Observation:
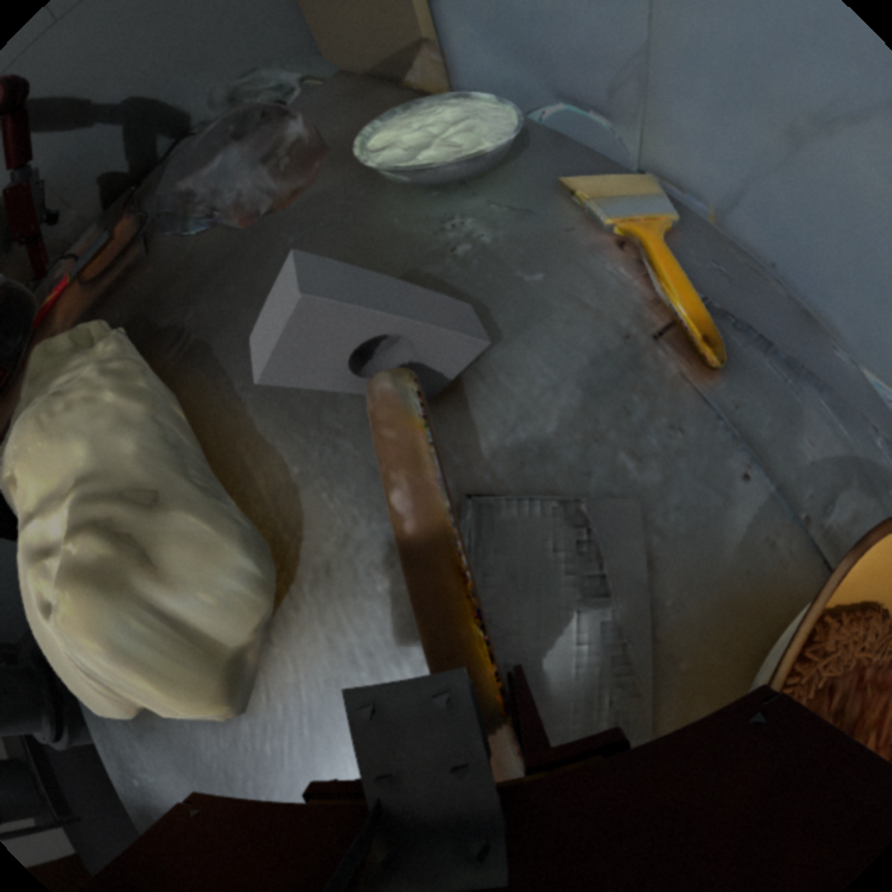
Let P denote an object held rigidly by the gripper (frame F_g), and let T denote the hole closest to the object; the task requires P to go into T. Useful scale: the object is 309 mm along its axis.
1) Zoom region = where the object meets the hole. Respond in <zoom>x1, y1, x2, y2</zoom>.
<zoom>220, 240, 540, 560</zoom>
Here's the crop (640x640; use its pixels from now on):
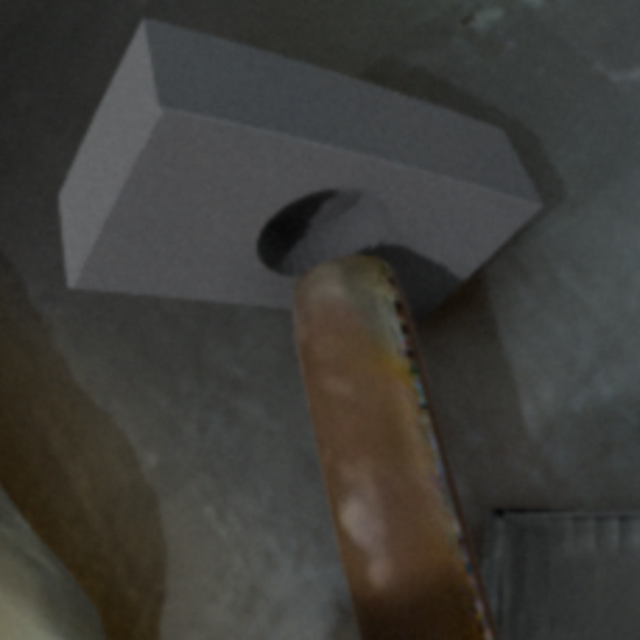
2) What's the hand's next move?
Swing the object's rear end 5° right and 2° towards the camera, pivoting on its leading end. Shift the object 0.009 m towards the camera. Then guide it straight in.
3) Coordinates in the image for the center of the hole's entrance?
(324,235)
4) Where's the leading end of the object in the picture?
(341,278)
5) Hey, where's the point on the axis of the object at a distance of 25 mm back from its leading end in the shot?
(364,369)
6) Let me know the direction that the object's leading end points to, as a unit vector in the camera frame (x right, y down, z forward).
[-0.26, -0.90, 0.34]
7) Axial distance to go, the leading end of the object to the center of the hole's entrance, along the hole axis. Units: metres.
0.007 m
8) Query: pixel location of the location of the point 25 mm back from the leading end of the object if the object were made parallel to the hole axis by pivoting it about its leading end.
(372,365)
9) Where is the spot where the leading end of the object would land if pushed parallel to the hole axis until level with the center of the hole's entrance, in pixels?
(334,256)
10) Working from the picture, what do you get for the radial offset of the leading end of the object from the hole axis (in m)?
0.010
